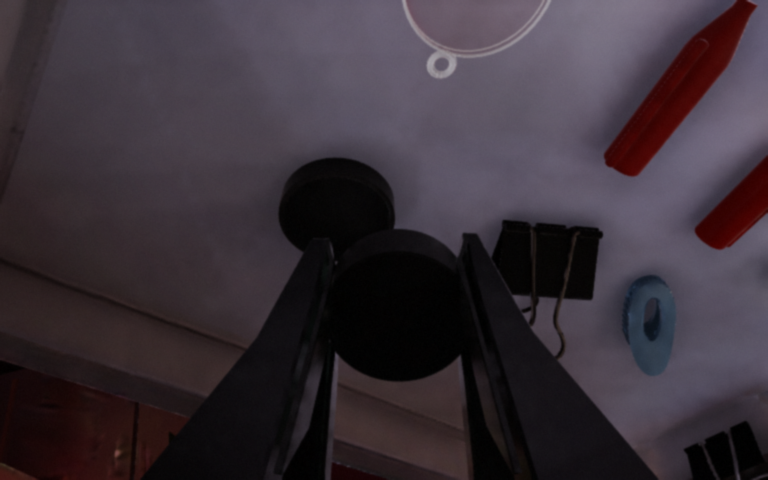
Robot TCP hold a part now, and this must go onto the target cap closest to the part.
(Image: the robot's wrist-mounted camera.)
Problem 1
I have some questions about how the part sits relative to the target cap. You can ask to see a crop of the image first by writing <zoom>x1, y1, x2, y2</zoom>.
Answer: <zoom>210, 70, 580, 440</zoom>
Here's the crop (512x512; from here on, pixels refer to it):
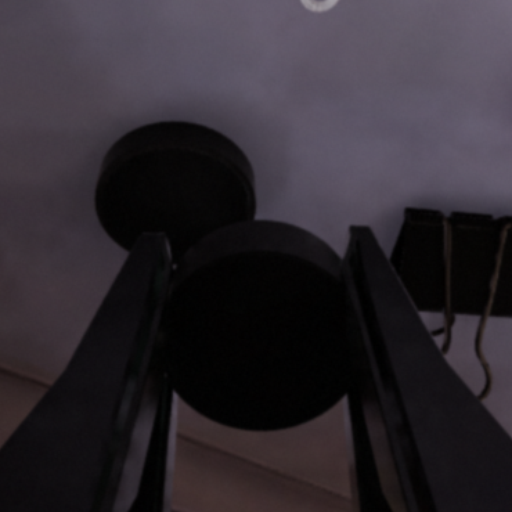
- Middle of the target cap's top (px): (175, 209)
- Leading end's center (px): (260, 306)
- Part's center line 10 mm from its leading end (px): (260, 337)
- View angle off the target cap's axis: 41°
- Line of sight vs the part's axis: 28°
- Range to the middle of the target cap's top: 13.9 cm
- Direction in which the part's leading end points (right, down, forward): [0.02, -0.38, 0.92]
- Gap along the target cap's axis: 26 mm
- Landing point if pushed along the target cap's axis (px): (255, 204)
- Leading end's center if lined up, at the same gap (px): (167, 311)

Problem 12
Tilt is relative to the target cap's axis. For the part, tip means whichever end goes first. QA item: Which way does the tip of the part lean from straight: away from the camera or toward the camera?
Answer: The tip leans 20° away from the camera.

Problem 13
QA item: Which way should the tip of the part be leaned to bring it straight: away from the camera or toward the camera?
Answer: The tip should be leaned 20° toward the camera.

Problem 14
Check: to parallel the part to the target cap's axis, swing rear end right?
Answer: Yes

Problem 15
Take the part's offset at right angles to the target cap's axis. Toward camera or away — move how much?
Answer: 1 mm away from the camera.

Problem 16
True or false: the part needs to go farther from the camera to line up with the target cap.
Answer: True

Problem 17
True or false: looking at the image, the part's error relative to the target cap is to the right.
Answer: True

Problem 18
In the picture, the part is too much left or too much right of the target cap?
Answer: Too much right
